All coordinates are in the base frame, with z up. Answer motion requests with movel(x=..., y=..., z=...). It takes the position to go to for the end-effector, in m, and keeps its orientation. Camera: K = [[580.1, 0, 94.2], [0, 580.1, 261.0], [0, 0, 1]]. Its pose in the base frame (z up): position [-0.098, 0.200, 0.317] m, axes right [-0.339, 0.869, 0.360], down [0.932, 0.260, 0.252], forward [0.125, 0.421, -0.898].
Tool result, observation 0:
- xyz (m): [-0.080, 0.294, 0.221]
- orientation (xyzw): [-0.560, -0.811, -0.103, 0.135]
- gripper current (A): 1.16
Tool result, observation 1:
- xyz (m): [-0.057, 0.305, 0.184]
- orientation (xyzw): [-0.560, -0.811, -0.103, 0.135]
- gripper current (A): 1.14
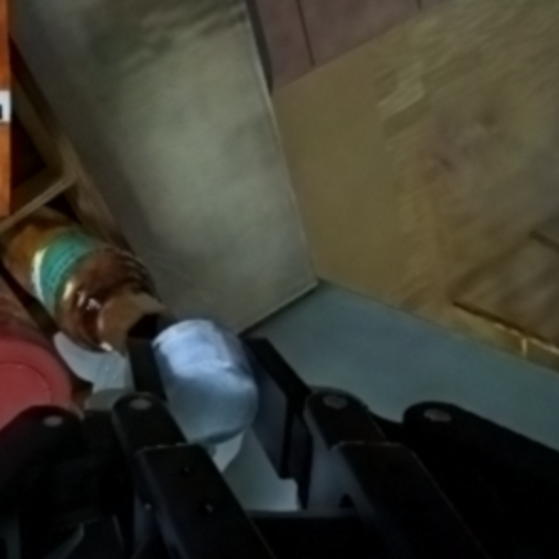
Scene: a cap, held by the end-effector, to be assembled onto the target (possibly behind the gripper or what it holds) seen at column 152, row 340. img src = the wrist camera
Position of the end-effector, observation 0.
[-0.080, 0.294, 0.221]

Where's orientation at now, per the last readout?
[-0.560, -0.811, -0.103, 0.135]

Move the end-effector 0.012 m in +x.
movel(x=-0.045, y=0.305, z=0.184)

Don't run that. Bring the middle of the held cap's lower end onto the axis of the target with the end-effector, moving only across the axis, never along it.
movel(x=-0.053, y=0.308, z=0.184)
